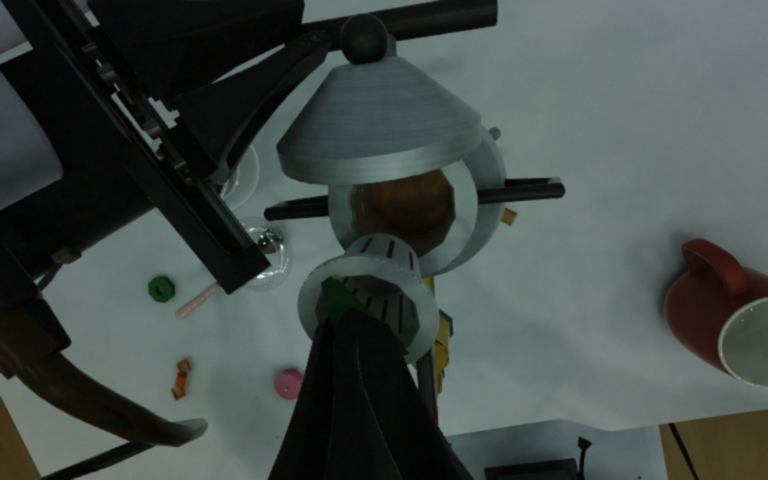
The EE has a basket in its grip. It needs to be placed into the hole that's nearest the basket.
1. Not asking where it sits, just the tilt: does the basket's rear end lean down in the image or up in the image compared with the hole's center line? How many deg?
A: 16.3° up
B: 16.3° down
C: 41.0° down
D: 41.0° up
B
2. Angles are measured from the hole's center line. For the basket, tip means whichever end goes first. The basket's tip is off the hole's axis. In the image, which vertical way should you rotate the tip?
Down
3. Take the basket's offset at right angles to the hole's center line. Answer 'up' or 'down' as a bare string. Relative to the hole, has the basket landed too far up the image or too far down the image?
down
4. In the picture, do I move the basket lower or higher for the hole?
Move it higher in the picture.
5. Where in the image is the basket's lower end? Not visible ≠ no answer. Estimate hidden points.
(381, 265)
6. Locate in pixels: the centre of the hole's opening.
(400, 207)
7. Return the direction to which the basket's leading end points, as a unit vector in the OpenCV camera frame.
[0.15, -0.48, 0.86]
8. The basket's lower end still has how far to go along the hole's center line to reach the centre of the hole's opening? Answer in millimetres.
Hard to tell when looking along the axis: roughly 0 to 14 mm. A look from the side would settle it.
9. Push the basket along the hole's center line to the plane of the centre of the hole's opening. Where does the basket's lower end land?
(383, 263)
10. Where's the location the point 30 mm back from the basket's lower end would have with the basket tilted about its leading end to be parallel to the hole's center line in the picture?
(368, 287)
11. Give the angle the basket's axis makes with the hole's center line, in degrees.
16.4°
